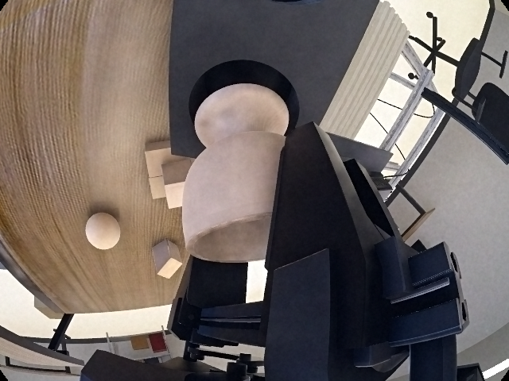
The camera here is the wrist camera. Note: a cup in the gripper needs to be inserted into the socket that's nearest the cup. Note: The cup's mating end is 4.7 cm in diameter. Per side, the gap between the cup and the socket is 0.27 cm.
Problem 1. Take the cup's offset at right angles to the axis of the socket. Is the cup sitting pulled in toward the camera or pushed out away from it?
Pushed out away from the camera, 2.4 mm.
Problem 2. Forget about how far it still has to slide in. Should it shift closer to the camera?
Yes
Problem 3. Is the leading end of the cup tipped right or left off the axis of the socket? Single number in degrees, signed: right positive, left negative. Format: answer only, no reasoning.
-11
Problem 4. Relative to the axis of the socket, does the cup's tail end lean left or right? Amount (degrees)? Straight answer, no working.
11° right
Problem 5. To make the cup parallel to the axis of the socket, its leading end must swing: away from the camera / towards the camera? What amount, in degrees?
5° away
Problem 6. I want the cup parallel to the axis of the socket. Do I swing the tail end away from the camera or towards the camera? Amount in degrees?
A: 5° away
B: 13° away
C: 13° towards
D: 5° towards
D
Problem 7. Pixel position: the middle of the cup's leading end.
[242, 122]
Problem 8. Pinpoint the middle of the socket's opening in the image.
[243, 112]
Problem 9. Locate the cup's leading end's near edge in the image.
[249, 81]
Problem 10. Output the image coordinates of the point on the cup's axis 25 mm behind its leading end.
[248, 164]
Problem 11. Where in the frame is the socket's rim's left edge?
[188, 106]
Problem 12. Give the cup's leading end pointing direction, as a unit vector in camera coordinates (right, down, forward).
[-0.14, -0.85, 0.51]
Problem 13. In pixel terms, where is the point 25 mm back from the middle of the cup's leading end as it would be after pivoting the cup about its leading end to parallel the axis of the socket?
[236, 159]
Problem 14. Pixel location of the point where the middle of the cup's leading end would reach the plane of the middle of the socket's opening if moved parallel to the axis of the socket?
[242, 116]
